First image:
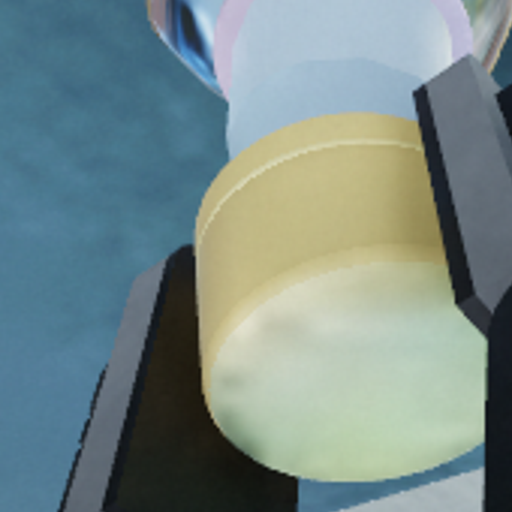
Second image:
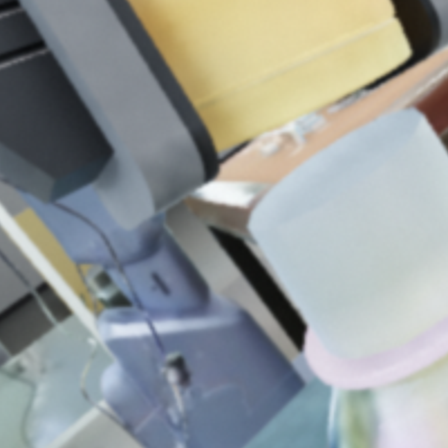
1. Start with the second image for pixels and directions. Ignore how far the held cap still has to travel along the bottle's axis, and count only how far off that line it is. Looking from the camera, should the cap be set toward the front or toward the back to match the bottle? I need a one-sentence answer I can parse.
It should be set toward the back.

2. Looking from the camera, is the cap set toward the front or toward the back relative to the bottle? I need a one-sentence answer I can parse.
It is set toward the front.

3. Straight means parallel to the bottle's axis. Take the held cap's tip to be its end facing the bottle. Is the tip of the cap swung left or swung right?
It's swung left.
